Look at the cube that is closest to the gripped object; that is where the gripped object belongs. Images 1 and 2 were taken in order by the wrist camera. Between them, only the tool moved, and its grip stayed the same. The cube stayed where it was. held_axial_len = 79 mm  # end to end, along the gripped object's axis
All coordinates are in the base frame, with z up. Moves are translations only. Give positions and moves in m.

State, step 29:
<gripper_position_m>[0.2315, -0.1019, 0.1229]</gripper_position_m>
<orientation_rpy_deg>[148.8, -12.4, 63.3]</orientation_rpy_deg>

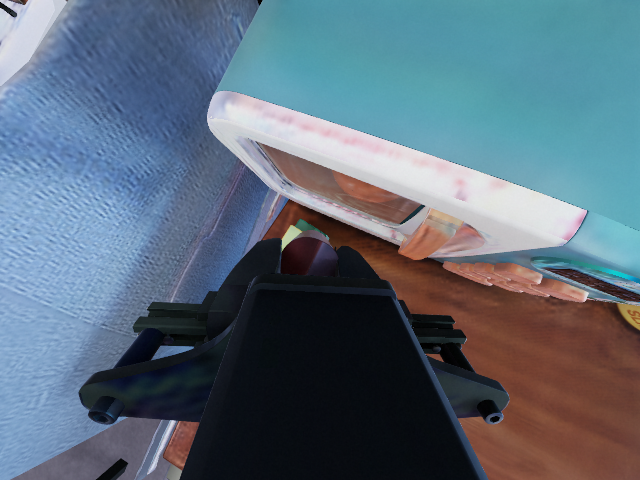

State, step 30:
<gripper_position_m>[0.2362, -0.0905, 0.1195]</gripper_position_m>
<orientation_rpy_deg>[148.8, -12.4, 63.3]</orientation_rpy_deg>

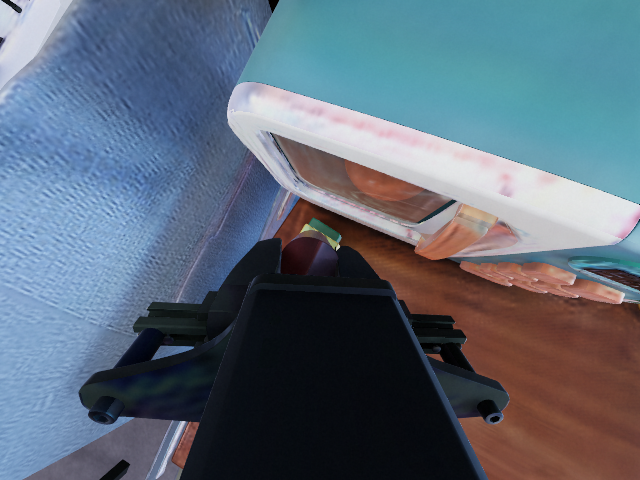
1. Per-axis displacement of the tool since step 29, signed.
[0.0047, 0.0114, -0.0034]
